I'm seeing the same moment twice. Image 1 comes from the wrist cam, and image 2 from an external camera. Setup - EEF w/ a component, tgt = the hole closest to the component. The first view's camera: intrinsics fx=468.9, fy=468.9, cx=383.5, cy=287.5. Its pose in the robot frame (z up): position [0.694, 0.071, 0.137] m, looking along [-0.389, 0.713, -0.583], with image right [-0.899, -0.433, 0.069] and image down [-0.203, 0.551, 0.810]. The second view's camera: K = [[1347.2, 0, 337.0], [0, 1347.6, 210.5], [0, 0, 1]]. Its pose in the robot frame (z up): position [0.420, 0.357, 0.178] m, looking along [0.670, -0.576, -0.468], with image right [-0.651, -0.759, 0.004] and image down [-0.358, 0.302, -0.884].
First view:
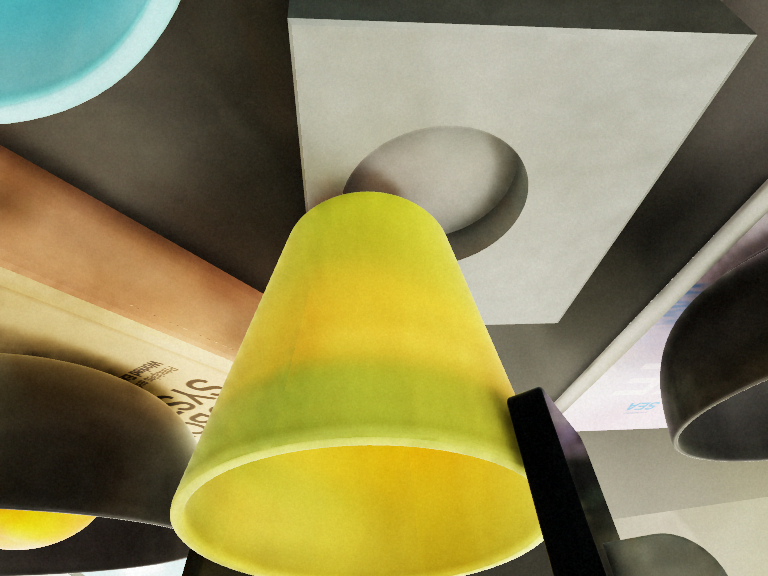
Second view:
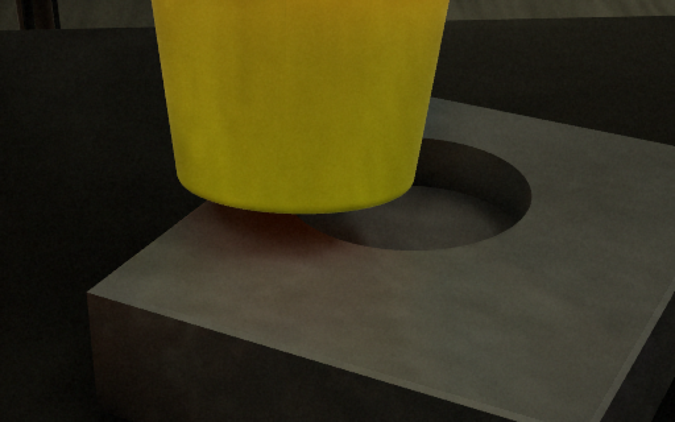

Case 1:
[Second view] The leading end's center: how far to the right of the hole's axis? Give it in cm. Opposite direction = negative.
-2.7
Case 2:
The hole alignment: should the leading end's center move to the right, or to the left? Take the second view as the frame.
right
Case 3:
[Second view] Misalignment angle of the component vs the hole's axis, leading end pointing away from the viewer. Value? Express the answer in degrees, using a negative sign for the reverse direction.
-11
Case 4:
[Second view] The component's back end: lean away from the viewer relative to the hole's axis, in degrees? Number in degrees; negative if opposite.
11
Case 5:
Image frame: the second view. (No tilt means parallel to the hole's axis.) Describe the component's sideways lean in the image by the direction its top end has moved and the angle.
Right, 2°
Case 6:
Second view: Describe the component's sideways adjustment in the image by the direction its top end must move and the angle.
Left, 2°
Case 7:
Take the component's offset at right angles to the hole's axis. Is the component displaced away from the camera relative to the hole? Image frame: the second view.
No
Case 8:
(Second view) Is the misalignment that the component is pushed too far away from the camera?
No
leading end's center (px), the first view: [368, 260]
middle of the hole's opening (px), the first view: [433, 207]
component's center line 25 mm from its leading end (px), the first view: [368, 314]
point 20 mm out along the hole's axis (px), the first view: [442, 256]
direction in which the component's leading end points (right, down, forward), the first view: [-0.02, -0.69, 0.72]
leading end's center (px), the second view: [295, 180]
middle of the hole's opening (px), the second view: [408, 189]
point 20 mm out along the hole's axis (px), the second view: [410, 113]
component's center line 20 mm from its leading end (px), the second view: [298, 96]
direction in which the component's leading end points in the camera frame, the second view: [-0.03, 0.95, 0.30]
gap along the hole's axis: 0.6 cm
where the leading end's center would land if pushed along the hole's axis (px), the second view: [296, 203]
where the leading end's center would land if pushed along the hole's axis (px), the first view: [367, 247]
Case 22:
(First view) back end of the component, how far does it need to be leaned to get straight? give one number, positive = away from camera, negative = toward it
+11°
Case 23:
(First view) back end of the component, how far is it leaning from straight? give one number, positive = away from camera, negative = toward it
-11°
